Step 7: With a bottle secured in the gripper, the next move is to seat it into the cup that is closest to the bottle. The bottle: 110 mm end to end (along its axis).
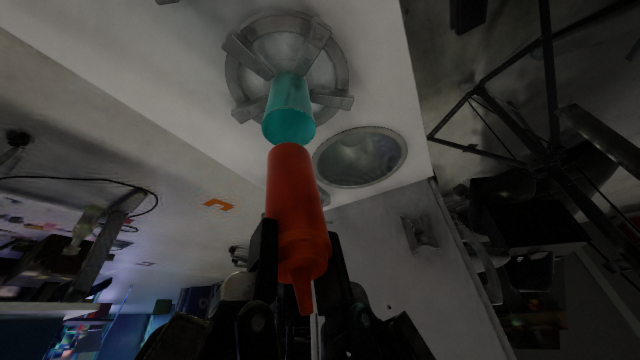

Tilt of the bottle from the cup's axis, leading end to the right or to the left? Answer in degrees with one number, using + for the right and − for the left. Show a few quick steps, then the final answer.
Leading end at (289, 159)
50 mm back along its center line: (289, 207)
If it were straight, that would be at (288, 216)
The difference has a component of 1.2 px to the right
At about 1.55 px/mm, that's 1.2 / 1.55 = 0.8 mm
Its back end leans asin(0.8 / 50) = 1° that way, so its leading end points to the left
Answer: -1

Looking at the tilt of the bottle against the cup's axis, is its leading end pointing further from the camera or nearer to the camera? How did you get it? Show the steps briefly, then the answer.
If it were straight, the bottle would be seen about 50° from end-on
It's seen about 37° from end-on
Its back end leans 50 - 37 = 13° nearer to the camera, so its leading end points further from the camera
Answer: Further

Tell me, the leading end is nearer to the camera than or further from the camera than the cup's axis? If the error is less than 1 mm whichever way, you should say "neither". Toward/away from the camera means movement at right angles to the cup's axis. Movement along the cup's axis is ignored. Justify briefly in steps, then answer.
Leading end at (289, 159), cup at (289, 130)
Gap along the axis ≈ 34.5 mm
Pushed straight in, it lands at (289, 130)
Its miss has a component of 0.1 px nearer to the camera
Scale that way ≈ 0.85 px/mm
Offset = 0.1 / 0.85 = 0.1 mm
Answer: neither
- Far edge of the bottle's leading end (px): (289, 175)
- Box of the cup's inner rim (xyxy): [262, 108, 314, 148]
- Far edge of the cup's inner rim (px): (288, 148)
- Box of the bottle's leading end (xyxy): [267, 141, 310, 175]
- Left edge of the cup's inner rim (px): (262, 129)
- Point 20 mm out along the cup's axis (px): (288, 146)
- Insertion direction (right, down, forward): [-0.07, -0.82, 0.57]
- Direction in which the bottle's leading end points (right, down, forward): [-0.11, -0.68, 0.73]
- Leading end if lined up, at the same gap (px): (288, 159)
